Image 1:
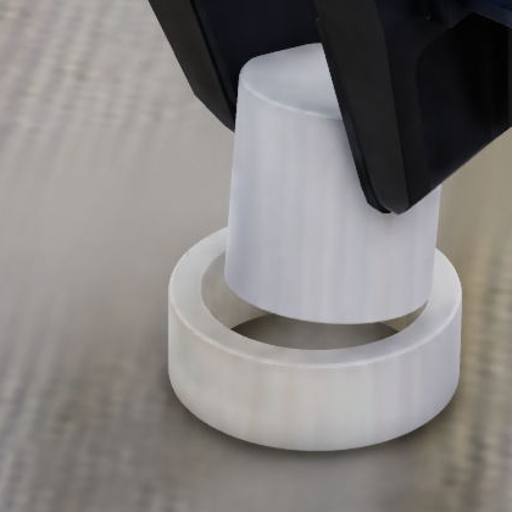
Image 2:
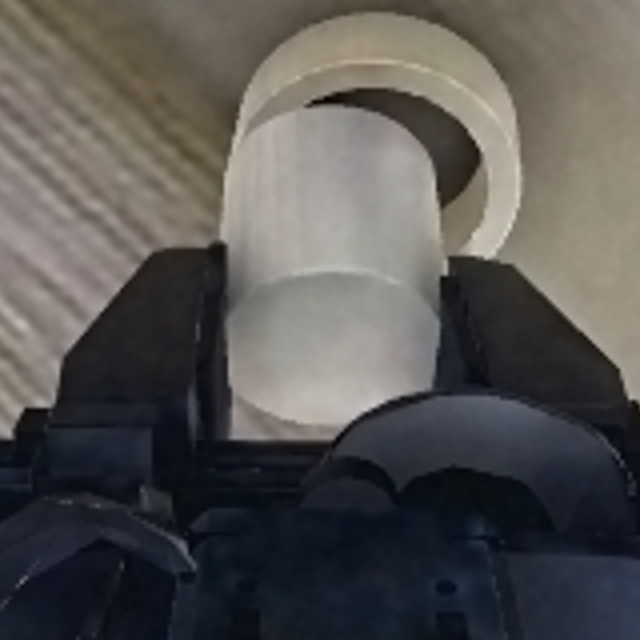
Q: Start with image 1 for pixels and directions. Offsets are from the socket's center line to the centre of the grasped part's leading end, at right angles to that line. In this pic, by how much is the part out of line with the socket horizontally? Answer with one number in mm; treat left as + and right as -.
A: -2 mm

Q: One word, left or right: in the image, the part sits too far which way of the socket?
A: right

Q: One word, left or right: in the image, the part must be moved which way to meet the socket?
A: left

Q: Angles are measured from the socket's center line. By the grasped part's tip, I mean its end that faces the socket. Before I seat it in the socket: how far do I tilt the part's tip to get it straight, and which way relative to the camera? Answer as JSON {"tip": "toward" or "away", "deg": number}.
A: {"tip": "away", "deg": 9}

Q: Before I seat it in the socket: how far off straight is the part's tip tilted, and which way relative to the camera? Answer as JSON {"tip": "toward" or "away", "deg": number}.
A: {"tip": "toward", "deg": 9}

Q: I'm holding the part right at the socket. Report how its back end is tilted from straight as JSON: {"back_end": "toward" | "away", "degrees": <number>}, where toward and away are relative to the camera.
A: {"back_end": "away", "degrees": 9}

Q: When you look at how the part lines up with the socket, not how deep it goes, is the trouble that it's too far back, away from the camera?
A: No

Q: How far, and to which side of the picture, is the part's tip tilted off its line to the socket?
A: 4° to the left

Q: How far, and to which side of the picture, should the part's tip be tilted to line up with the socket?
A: 4° to the right

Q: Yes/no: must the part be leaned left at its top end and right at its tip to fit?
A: yes
